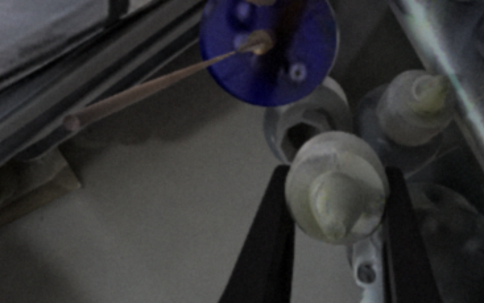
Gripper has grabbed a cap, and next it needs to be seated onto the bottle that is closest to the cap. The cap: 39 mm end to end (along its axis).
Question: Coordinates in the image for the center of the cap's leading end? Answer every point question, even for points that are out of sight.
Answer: (337, 175)

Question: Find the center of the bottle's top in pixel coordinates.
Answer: (303, 145)

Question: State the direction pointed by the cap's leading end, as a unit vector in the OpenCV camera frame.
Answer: [0.07, -0.13, 0.99]

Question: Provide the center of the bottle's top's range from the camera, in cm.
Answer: 15.9 cm

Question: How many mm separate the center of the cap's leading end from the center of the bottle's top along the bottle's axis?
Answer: Can't tell exactly when looking along the axis: probably 32 to 49 mm. A look from the side would help.

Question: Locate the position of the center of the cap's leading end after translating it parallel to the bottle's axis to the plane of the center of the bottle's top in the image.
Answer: (338, 141)

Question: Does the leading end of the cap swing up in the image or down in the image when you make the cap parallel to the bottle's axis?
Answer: up

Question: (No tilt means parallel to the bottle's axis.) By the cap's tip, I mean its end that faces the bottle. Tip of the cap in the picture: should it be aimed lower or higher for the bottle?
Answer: higher

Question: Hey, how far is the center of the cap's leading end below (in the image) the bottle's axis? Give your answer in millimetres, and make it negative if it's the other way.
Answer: -1.4

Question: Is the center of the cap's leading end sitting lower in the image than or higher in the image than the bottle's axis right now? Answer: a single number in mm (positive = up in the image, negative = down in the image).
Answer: 1.4
